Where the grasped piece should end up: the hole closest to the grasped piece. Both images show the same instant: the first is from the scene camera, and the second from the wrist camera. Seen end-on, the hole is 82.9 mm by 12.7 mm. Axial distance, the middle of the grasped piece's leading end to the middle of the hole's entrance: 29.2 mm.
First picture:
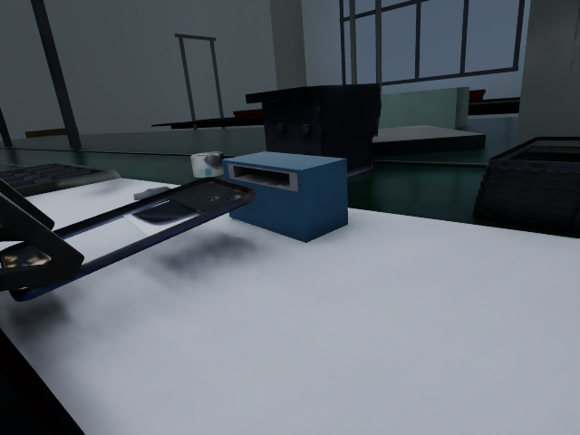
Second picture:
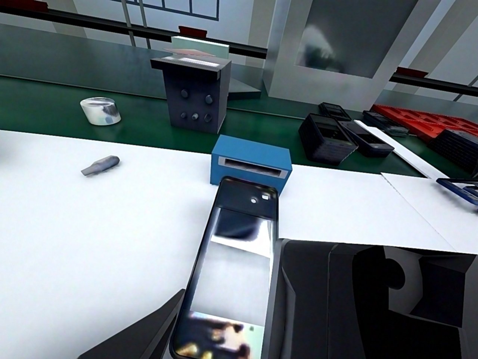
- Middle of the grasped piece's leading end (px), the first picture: [232, 186]
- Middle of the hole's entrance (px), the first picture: [259, 176]
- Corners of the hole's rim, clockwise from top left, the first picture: [233, 165], [289, 173], [290, 188], [234, 178]
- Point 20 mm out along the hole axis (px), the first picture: [241, 180]
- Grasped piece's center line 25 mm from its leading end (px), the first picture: [208, 195]
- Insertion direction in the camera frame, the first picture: [0.73, -0.27, 0.63]
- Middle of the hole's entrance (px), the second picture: [252, 167]
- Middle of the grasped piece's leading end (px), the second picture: [250, 182]
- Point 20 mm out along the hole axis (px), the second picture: [251, 176]
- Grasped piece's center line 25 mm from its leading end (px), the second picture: [248, 197]
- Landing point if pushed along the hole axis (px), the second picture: [252, 169]
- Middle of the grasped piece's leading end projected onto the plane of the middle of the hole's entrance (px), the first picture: [259, 179]

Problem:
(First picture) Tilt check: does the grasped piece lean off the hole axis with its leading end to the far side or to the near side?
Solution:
Near side

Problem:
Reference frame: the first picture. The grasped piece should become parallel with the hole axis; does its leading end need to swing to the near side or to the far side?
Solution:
Far side

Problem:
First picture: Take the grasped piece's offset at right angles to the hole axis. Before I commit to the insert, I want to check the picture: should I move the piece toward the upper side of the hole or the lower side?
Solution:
Move it toward the upper side in the picture.

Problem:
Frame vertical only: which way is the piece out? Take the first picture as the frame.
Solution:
Toward the bottom

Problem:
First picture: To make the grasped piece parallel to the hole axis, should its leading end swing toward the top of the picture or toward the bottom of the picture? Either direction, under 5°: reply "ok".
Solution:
Down

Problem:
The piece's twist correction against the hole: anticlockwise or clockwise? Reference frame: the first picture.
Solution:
The twist correction is anticlockwise.

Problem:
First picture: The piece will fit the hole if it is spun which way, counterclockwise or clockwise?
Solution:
counterclockwise
